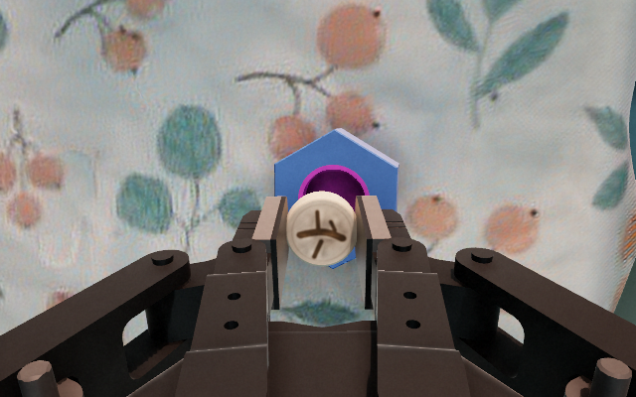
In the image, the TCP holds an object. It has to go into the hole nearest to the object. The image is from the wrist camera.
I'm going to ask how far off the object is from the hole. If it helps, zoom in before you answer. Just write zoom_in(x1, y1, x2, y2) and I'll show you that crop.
zoom_in(250, 120, 400, 270)
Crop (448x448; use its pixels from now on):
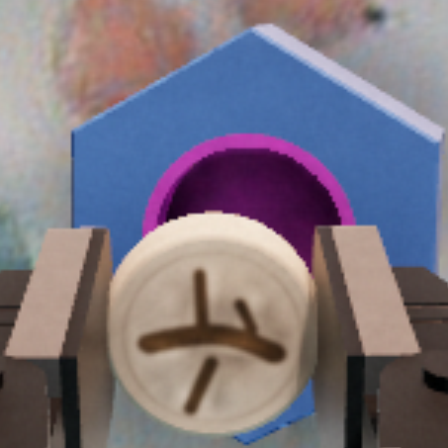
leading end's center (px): x=212, y=310
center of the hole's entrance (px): x=248, y=242
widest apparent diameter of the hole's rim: 192 px
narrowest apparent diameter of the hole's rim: 184 px
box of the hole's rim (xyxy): [155, 147, 343, 335]
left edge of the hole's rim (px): x=155, y=239
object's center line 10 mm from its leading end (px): x=212, y=338
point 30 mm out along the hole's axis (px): x=202, y=287
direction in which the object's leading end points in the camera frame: [0.01, -0.25, 0.97]
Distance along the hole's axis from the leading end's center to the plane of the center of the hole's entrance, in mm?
Hard to tell when looking along the axis: probably 24 to 44 mm. A side view would settle it.
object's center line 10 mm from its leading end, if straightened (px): x=194, y=330
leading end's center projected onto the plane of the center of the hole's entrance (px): x=251, y=267
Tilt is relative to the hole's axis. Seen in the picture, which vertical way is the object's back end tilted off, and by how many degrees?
Down, 5°
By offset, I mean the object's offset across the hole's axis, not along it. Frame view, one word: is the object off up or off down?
down
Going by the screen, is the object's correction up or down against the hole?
The correction is up on the screen.
